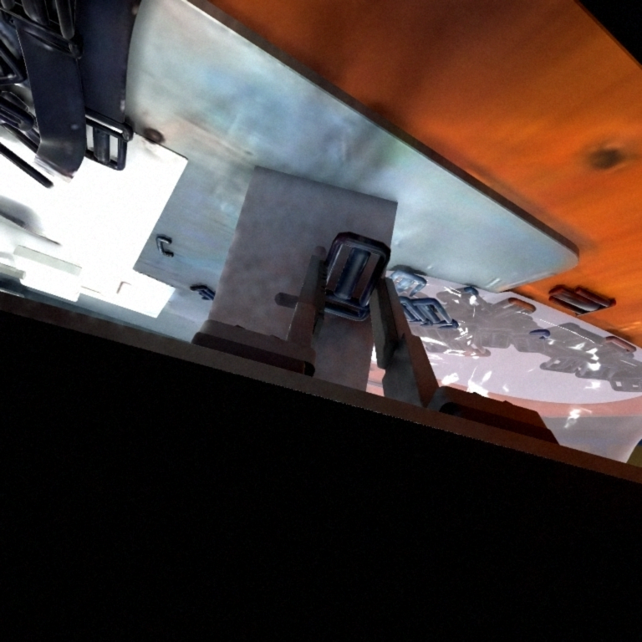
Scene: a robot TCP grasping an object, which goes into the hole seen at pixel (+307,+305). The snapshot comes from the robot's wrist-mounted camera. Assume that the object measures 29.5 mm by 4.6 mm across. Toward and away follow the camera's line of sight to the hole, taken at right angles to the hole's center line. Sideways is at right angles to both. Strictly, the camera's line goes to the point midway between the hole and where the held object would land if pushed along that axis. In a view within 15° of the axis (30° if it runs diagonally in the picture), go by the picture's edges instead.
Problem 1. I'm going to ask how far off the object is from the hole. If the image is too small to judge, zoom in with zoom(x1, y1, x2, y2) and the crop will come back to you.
zoom(250, 150, 460, 360)
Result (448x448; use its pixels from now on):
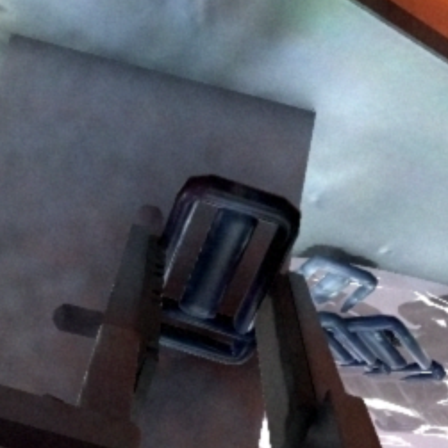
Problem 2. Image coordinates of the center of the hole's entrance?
(123, 331)
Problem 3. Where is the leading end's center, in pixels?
(180, 347)
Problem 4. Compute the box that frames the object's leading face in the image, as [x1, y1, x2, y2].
[120, 326, 240, 368]
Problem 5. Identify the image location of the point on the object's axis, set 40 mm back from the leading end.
(242, 204)
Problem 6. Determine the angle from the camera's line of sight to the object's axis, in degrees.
46°
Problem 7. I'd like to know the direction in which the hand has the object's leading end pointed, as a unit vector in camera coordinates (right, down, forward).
[-0.26, 0.65, 0.71]
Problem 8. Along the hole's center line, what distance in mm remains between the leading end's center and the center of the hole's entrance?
3.6 mm
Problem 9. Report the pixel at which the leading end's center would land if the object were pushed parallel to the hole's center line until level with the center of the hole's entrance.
(177, 352)
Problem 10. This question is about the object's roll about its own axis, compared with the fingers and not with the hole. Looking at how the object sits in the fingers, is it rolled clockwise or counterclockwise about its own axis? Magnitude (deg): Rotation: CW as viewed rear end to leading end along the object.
Clockwise, 1°
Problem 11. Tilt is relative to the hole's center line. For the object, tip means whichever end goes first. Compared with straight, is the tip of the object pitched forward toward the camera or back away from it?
The tip is pitched forward toward the camera.
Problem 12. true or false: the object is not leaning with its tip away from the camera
true
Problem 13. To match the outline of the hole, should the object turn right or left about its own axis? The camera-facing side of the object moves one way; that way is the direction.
Right
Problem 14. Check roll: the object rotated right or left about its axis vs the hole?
Left
